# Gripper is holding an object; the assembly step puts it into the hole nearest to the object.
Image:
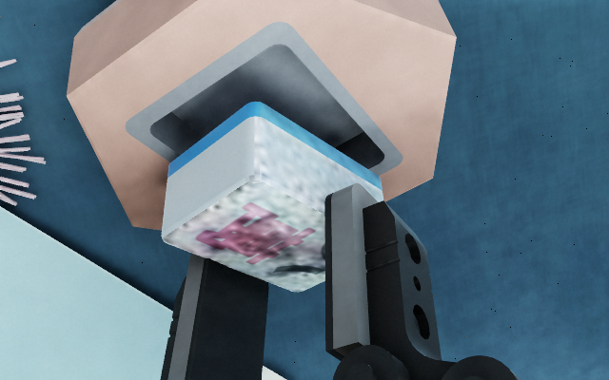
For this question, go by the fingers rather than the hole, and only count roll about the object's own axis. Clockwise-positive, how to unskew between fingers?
+10°
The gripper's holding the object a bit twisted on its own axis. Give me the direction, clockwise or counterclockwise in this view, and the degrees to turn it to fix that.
Clockwise, 10°
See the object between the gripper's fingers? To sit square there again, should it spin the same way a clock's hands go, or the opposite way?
It should spin the same way as a clock's hands, by 10°.
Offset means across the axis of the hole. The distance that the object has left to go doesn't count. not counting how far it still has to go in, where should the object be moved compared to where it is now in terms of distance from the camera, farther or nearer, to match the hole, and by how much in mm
nearer, 4.6 mm
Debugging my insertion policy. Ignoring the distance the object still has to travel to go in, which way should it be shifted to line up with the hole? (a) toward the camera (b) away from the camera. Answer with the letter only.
a
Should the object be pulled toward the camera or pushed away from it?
pulled
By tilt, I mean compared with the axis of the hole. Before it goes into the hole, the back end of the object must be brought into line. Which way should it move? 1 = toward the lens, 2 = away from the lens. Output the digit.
1
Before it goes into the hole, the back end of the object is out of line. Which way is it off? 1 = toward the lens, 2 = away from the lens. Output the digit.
2
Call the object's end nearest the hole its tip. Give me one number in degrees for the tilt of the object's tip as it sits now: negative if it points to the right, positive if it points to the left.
-7°
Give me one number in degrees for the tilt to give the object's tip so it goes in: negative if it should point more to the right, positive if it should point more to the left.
+7°
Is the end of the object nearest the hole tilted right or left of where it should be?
right
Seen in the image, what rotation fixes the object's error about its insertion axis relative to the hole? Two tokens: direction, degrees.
clockwise 12
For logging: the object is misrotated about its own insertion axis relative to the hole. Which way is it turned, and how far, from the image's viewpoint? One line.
counterclockwise 12 degrees
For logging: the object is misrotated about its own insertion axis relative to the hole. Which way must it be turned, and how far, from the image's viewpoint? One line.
clockwise 12 degrees
